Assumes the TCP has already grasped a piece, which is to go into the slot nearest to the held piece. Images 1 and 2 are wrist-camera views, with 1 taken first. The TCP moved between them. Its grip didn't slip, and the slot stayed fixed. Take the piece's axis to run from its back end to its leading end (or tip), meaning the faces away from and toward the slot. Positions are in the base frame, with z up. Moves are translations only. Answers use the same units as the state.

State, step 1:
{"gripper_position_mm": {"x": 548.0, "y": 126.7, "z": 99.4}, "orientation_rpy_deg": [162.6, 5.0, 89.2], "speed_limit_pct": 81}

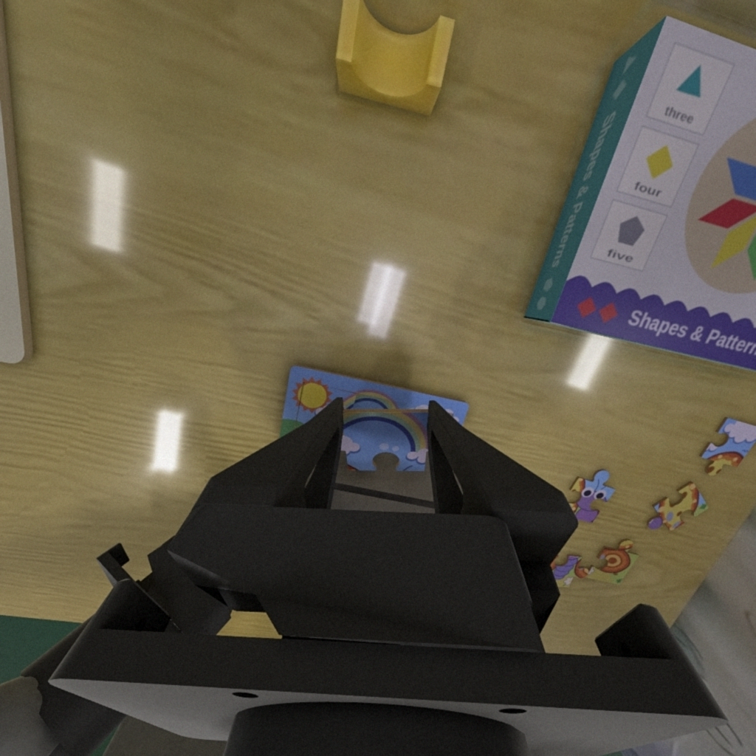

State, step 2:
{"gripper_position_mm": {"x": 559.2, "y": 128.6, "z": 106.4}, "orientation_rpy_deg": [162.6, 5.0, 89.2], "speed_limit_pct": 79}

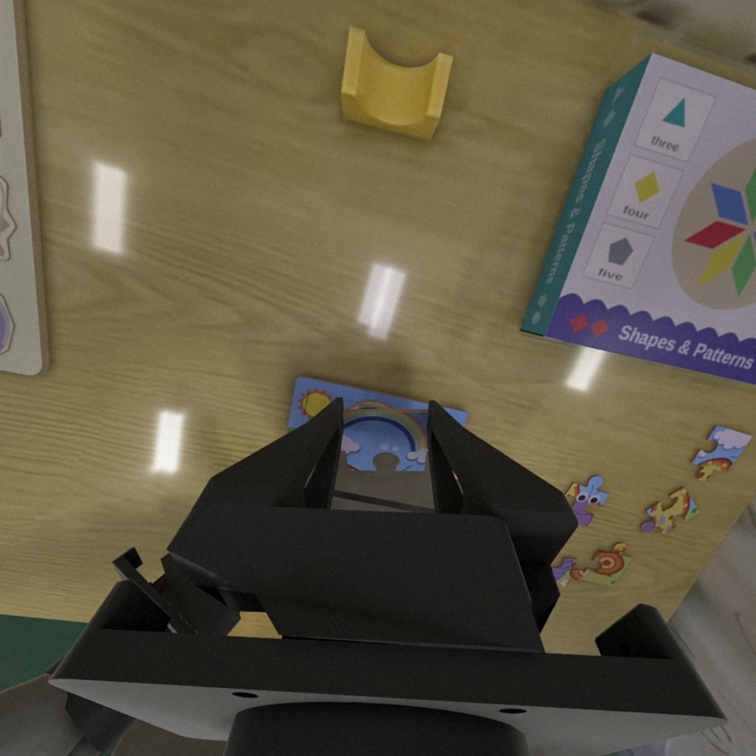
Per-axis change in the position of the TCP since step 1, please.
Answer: {"x": 11.2, "y": 1.9, "z": 7.0}
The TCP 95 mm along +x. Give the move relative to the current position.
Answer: {"x": 95.0, "y": 0.0, "z": 0.0}
